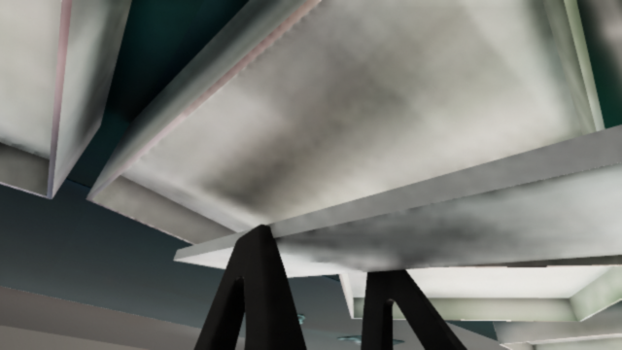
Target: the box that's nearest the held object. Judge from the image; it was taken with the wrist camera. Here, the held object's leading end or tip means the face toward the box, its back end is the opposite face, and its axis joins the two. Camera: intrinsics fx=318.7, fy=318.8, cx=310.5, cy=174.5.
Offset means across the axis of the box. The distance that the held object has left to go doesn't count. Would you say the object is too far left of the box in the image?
No

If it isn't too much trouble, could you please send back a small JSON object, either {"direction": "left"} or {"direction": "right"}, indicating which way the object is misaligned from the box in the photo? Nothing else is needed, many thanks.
{"direction": "right"}

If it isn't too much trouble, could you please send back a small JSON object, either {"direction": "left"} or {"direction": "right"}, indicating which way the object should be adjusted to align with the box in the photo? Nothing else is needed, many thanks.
{"direction": "left"}

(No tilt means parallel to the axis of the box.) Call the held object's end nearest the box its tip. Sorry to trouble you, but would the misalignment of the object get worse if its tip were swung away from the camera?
No

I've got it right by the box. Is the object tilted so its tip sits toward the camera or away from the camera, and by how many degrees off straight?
Tip toward the camera, 13°

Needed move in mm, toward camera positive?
-1.7 mm

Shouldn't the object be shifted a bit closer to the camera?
No
